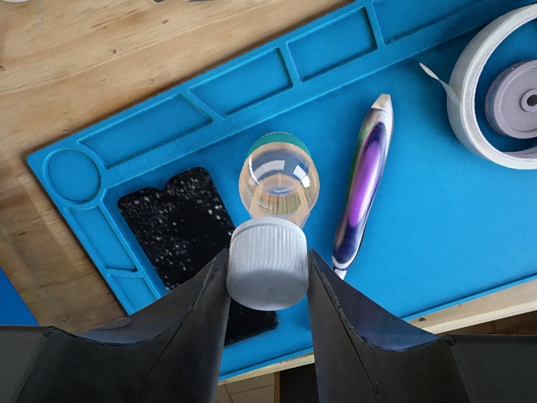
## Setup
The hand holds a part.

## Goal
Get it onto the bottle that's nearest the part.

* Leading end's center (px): (268, 242)
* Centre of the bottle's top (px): (279, 213)
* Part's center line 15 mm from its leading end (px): (267, 272)
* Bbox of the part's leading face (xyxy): [231, 216, 306, 265]
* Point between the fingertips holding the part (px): (268, 245)
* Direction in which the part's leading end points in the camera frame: [0.02, -0.69, 0.72]
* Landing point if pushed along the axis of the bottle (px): (269, 233)
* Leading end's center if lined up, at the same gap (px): (279, 222)
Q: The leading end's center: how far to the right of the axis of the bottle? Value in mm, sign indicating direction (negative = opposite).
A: -4.4
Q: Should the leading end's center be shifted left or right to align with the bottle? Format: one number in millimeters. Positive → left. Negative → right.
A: -4.4
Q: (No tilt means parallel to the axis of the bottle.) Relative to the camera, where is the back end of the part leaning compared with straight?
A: Away from the camera
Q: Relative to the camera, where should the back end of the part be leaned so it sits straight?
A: Toward the camera
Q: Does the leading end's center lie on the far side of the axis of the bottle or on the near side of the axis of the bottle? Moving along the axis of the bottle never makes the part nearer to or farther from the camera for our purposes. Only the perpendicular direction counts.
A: Far side
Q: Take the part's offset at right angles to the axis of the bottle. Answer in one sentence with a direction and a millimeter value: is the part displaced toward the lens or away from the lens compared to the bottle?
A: It is displaced 9.4 mm away from the lens.
